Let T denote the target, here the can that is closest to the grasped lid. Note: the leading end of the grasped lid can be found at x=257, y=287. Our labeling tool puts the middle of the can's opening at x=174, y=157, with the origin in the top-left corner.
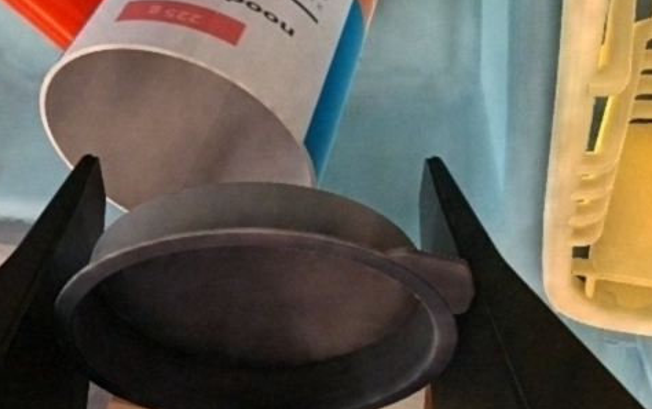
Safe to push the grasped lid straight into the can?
No. Tilt the grasped lid's tail end 13.8° to the left and 7.0° further from the camera, pivoting on its leading end. Move the grasped lid 24.6 mm to the left and 9.6 mm further from the camera. Then push it straight in.

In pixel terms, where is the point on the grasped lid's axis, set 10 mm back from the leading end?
x=255, y=339

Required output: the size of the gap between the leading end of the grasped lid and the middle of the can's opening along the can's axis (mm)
25.5 mm

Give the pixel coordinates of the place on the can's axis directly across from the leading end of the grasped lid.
x=124, y=258

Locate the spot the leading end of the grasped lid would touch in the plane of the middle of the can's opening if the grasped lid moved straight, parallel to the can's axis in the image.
x=294, y=178

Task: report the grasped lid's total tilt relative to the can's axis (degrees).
15.5°
